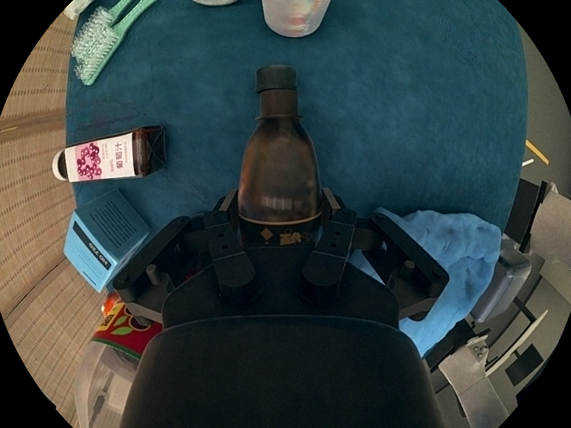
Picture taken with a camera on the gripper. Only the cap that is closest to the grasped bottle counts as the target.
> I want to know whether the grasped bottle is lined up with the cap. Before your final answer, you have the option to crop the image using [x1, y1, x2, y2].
[170, 0, 400, 230]
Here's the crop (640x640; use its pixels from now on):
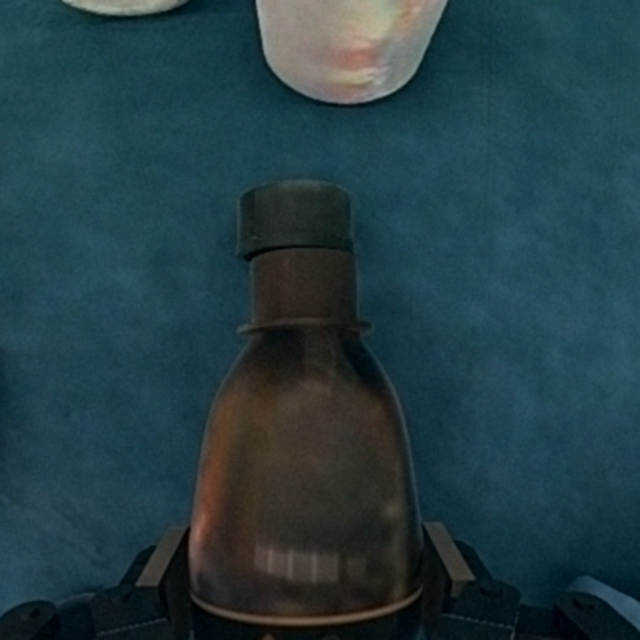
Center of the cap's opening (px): (295, 255)
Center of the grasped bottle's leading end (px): (304, 260)
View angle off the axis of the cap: 79°
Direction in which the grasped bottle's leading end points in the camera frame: [-0.01, -0.95, -0.32]
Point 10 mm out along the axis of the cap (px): (295, 290)
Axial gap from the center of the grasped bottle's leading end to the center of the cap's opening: 5 mm
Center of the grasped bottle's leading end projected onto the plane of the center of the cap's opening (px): (303, 241)
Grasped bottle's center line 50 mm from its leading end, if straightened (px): (307, 461)
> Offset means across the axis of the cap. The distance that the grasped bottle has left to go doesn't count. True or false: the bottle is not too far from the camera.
True
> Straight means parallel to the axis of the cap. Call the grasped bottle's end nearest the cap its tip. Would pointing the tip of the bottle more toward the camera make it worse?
No
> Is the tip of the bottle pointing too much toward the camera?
No
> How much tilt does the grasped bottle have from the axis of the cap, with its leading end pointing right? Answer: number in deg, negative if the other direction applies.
0
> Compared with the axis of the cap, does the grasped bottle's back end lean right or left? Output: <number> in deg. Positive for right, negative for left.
0
